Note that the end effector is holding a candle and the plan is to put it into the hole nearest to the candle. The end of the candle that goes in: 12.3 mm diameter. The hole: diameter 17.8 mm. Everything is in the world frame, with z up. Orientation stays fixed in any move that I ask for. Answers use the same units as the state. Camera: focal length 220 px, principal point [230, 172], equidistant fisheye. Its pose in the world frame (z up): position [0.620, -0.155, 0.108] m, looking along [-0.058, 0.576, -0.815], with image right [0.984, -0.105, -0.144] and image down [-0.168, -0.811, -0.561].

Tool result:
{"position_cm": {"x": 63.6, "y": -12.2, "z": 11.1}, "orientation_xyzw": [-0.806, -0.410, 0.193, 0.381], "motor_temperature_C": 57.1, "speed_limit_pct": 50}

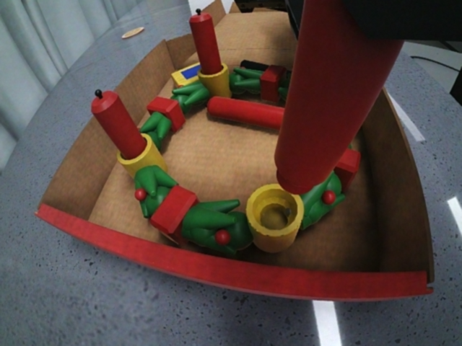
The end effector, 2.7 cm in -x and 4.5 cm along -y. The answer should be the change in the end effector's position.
{"x": -2.7, "y": -4.5, "z": 0.0}
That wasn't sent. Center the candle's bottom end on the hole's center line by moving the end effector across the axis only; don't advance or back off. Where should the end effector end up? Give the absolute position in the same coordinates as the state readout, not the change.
{"x": 63.1, "y": -11.9, "z": 11.1}
